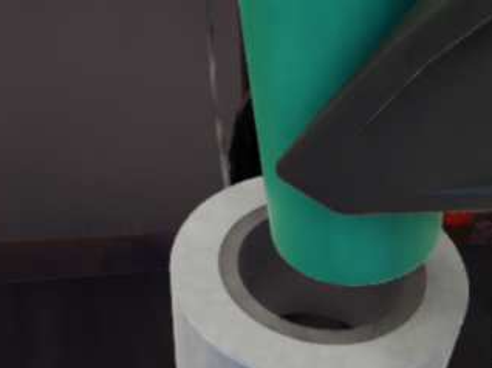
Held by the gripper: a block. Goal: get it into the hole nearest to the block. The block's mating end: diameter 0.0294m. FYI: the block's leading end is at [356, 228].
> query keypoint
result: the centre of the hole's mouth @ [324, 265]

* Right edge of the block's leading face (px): [441, 233]
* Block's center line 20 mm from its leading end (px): [352, 128]
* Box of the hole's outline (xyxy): [237, 208, 408, 330]
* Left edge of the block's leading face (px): [272, 224]
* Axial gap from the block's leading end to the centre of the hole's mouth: 9.6 mm
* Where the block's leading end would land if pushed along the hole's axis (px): [349, 268]
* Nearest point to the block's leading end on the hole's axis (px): [330, 225]
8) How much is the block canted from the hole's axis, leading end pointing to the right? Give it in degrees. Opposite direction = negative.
10
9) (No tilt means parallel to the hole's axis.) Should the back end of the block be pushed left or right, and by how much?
Right, 10°
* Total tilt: 10°
